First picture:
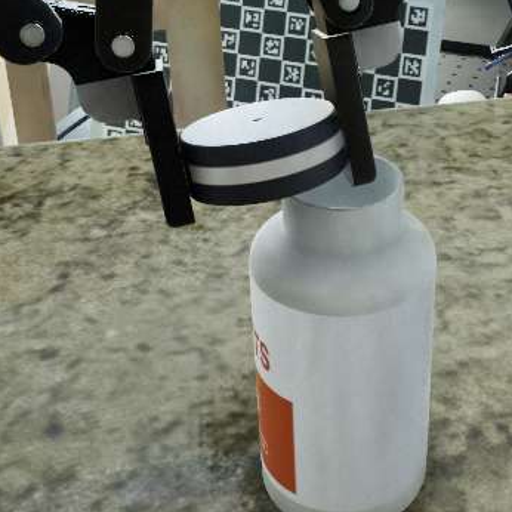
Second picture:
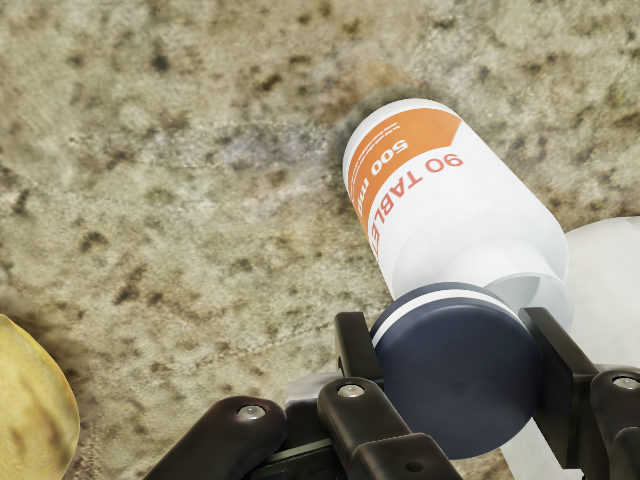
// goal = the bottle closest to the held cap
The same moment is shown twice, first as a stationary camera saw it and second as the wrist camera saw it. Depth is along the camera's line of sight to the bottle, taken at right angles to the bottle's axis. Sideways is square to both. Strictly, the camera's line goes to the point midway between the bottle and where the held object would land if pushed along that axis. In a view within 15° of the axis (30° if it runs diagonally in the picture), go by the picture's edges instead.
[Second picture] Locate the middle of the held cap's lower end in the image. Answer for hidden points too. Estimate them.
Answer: (444, 357)
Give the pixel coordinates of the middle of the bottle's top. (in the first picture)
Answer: (342, 178)
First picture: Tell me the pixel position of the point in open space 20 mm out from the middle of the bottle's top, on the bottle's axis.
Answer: (342, 109)
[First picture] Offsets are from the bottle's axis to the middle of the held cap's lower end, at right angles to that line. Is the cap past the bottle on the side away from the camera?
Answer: No
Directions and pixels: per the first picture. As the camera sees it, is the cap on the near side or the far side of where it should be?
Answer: the near side
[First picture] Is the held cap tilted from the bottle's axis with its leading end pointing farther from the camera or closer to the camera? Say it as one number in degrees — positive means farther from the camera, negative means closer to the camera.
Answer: -11
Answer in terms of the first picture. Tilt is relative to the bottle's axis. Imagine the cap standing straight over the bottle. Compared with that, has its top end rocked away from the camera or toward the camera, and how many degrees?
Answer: Away from the camera, 11 degrees.
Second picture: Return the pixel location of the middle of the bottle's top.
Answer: (514, 324)
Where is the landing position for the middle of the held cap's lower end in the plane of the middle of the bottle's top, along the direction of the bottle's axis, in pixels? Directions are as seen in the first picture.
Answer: (269, 194)
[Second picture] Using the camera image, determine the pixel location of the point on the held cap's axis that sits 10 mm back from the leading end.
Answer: (453, 377)
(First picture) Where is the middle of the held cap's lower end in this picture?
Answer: (268, 175)
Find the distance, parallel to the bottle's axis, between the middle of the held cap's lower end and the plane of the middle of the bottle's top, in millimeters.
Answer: 5 mm
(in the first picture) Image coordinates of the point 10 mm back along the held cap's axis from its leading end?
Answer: (260, 137)
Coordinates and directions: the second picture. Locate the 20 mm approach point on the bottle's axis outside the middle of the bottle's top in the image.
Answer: (548, 378)
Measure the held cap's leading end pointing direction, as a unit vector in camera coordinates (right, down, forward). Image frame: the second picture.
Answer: [-0.03, -0.31, 0.95]
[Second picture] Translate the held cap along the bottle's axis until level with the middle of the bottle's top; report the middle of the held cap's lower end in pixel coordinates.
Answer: (437, 342)
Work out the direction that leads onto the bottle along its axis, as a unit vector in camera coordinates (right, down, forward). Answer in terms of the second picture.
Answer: [-0.15, -0.50, 0.85]
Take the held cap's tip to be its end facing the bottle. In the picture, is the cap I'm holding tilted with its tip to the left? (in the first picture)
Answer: No
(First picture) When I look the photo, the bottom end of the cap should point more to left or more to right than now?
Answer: left
